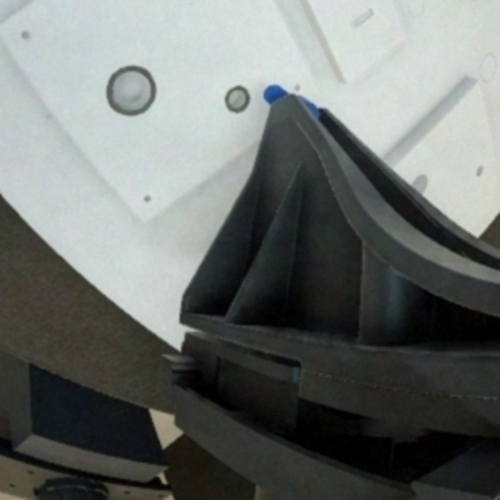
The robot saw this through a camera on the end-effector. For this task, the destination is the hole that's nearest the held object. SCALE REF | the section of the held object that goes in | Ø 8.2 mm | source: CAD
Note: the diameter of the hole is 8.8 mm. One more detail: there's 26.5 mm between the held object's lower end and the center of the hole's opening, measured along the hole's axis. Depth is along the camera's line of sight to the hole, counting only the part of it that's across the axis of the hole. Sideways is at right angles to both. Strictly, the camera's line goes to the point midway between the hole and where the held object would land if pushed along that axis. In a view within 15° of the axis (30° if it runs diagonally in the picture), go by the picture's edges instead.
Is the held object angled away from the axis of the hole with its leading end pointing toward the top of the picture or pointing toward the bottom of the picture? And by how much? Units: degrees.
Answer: Hard to tell from this view: probably between 21° up and 9° down. I'd look again from closer, or from another side.
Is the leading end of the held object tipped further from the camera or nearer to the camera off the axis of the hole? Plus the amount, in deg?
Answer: Unclear from this view: probably between 10° nearer and 23° further. I'd look again from closer, or from another side.
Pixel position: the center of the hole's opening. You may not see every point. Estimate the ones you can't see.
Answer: (237, 99)
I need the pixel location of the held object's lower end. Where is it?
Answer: (272, 93)
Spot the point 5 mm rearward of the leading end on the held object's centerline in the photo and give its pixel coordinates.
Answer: (277, 97)
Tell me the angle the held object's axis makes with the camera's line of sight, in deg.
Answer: 30
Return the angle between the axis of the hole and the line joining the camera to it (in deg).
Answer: 26
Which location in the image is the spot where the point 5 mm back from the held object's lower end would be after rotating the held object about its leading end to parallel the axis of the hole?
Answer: (278, 96)
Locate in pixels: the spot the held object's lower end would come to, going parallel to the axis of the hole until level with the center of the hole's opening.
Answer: (247, 80)
